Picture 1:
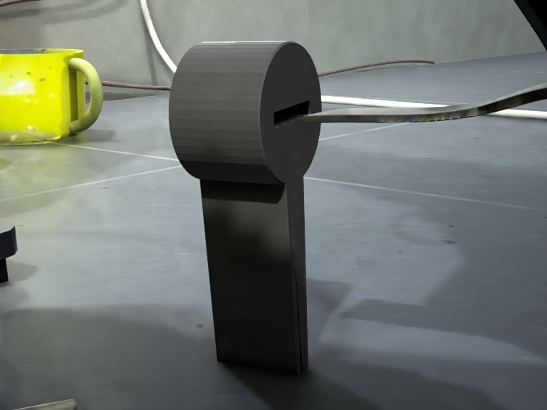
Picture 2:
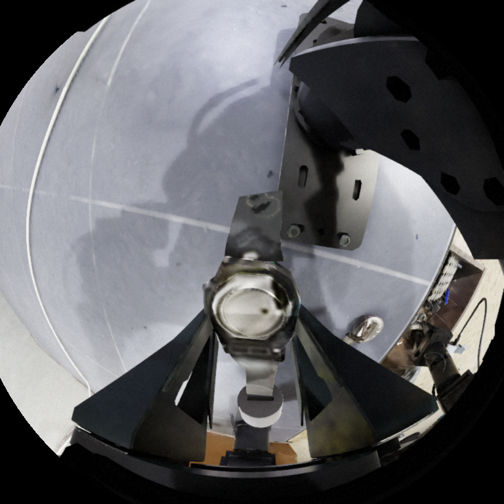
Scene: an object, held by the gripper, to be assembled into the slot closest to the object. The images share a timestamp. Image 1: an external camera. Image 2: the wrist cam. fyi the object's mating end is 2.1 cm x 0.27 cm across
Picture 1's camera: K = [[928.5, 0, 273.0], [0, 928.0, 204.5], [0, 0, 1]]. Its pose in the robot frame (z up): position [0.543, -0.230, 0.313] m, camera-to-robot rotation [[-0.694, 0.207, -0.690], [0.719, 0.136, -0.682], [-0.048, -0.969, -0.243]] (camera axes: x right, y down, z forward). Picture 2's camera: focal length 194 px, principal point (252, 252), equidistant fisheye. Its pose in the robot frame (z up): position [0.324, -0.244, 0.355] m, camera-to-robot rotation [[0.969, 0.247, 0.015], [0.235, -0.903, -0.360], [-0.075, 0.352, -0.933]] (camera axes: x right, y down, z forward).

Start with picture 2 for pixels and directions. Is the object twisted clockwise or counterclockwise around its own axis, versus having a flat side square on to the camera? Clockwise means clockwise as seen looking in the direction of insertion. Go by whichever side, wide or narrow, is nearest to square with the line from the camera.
Clockwise

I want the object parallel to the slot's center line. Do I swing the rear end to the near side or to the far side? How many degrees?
0°

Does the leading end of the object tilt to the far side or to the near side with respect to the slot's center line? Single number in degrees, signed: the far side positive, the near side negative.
0

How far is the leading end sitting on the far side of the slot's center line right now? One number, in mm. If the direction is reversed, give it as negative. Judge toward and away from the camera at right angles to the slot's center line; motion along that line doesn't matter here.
0.6

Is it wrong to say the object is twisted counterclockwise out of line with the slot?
Yes

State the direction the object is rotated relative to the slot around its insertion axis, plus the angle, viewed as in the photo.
clockwise, 4°

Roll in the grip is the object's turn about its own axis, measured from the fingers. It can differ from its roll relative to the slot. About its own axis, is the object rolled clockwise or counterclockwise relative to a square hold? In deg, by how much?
Clockwise, 9°

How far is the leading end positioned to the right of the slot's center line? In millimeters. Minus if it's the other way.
-0.4
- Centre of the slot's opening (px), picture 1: (292, 113)
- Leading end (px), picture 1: (318, 116)
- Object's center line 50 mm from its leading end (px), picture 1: (508, 120)
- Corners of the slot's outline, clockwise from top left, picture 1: (273, 112), (310, 99), (310, 114), (274, 128)
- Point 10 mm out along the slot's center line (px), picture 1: (327, 114)
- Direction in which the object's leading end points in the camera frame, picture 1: [-0.89, -0.06, 0.46]
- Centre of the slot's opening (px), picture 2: (260, 398)
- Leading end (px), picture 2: (259, 394)
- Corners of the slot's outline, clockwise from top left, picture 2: (246, 396), (273, 396), (273, 400), (246, 400)
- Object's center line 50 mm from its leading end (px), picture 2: (257, 360)
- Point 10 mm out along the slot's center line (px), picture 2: (259, 393)
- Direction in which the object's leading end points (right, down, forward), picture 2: [0.05, 0.93, 0.35]
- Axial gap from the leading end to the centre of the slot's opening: 7.3 mm
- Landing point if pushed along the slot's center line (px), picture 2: (259, 398)
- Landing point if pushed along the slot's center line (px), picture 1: (293, 115)
